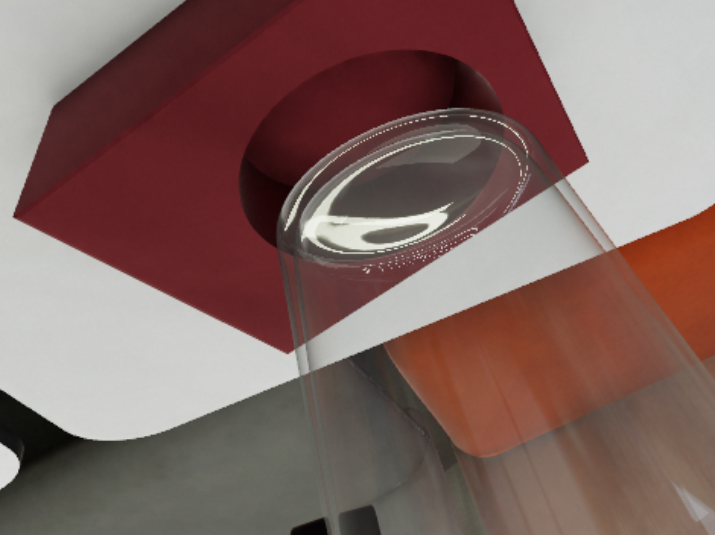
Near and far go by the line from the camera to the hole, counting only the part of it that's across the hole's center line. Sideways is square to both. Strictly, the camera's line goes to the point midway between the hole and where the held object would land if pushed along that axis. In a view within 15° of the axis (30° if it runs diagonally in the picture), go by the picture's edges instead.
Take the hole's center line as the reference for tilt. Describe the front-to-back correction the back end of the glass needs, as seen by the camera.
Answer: Leaning toward the camera
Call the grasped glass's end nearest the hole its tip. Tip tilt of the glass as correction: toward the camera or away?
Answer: As correction, the tip should be tilted 9.9° away from the camera.
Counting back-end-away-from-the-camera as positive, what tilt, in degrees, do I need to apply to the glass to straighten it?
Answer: -9.9 degrees
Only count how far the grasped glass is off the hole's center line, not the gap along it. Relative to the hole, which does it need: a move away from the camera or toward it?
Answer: toward
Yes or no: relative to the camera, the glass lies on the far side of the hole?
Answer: Yes
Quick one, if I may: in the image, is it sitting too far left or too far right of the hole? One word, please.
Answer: right
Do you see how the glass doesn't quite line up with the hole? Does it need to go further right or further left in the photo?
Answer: It needs to go further left.
